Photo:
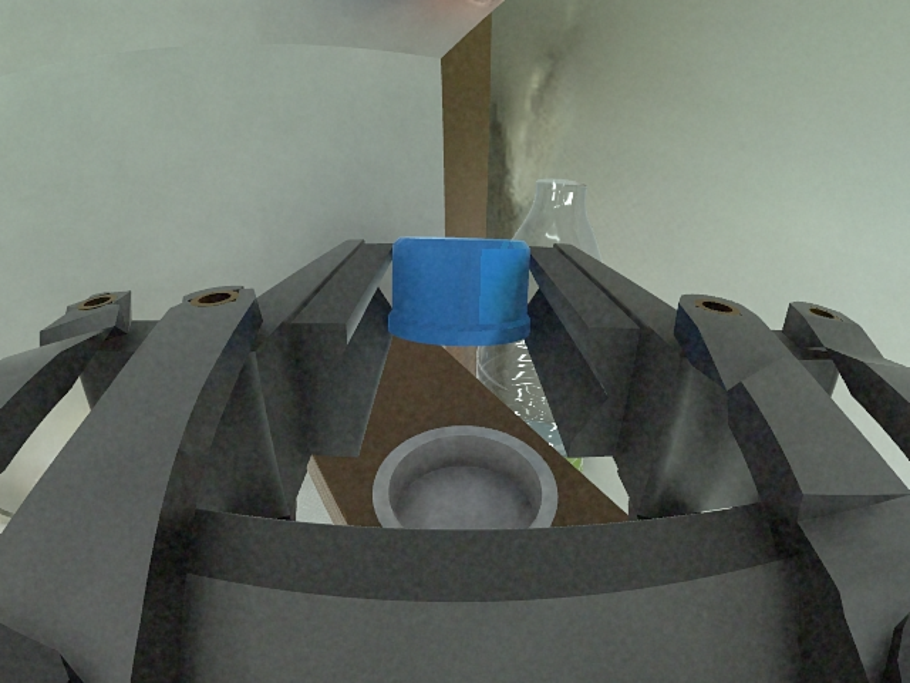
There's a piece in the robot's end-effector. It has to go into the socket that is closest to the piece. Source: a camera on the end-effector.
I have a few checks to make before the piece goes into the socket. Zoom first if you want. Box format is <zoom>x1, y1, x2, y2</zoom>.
<zoom>170, 60, 720, 610</zoom>
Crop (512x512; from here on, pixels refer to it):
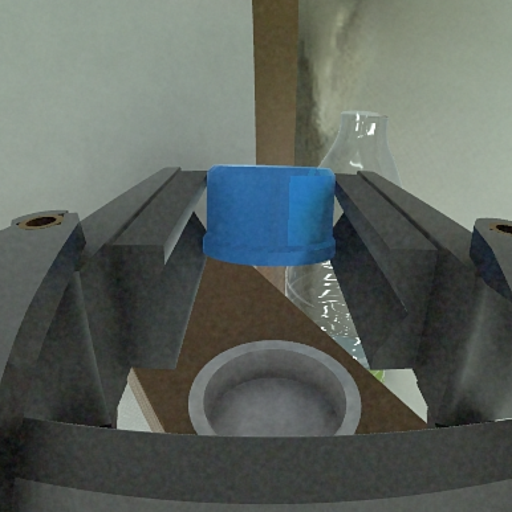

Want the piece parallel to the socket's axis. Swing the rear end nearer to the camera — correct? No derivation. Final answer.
yes

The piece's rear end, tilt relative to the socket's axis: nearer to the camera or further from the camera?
further

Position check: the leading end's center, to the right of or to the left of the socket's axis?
left

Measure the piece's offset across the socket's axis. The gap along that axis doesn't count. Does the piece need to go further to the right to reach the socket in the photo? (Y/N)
Y

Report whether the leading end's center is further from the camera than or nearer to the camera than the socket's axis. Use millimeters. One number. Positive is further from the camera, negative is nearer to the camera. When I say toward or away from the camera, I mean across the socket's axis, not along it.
19.7

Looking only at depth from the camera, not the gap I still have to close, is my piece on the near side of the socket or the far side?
It's on the far side.

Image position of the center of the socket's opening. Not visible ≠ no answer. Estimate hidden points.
(275, 398)

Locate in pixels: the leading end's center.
(269, 250)

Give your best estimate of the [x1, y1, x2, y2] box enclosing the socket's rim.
[203, 349, 346, 458]

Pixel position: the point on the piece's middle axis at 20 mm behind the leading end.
(271, 169)

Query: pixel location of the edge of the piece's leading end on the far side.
(270, 238)

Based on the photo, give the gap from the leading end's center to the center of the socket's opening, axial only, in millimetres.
32.9 mm

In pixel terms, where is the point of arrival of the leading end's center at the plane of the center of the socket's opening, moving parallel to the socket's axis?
(266, 346)

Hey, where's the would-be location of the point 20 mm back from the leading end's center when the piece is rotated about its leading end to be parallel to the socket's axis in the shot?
(270, 174)
